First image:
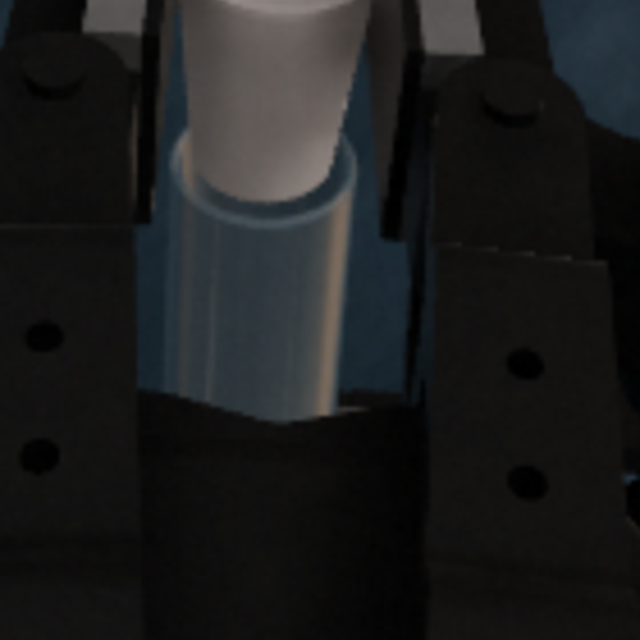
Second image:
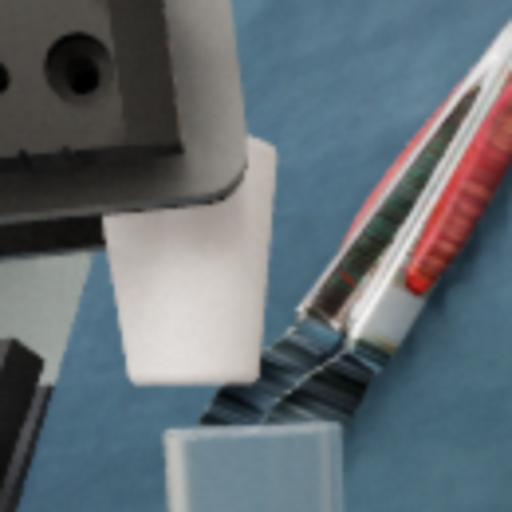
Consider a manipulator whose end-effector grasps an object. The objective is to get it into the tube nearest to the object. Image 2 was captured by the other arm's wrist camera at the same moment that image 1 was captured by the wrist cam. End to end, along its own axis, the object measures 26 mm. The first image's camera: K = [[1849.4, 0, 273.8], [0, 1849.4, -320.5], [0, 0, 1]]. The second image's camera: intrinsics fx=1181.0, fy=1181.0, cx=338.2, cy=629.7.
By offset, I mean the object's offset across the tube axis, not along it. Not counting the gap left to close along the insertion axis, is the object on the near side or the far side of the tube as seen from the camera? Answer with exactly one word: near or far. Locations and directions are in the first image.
near
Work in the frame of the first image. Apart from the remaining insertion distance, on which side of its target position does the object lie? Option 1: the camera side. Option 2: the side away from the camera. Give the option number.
1
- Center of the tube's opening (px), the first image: (263, 158)
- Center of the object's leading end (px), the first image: (261, 159)
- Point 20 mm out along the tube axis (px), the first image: (272, 10)
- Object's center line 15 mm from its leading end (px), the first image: (271, 44)
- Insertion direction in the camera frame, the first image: [-0.05, 0.90, 0.42]
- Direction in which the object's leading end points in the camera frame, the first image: [-0.07, 0.91, 0.41]
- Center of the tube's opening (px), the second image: (252, 425)
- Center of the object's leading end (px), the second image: (194, 383)
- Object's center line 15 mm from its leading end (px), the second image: (189, 250)
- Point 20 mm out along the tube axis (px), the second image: (243, 250)
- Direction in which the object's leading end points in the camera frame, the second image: [0.02, 0.98, 0.20]
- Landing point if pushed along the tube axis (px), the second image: (197, 427)
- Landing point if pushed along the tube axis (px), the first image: (258, 197)
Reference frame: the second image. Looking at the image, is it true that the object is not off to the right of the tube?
Yes
